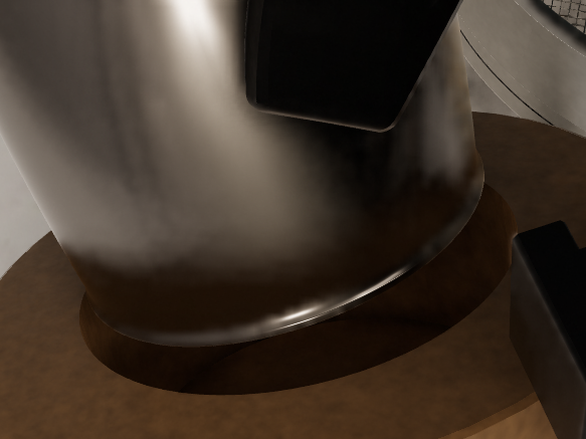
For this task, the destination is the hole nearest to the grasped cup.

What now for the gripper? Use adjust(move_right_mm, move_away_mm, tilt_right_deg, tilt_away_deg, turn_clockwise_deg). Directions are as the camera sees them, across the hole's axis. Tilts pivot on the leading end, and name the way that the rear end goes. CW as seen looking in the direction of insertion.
adjust(0.4, -3.8, 5, 0, 0)
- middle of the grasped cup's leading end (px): (277, 226)
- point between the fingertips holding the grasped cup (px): (201, 56)
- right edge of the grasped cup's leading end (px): (479, 158)
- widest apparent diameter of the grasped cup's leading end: 416 px
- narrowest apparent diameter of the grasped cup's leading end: 188 px
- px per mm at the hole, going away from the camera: 2.8
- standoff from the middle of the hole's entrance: 5.4 mm
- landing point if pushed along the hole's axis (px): (284, 253)
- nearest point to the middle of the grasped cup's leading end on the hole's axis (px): (282, 235)
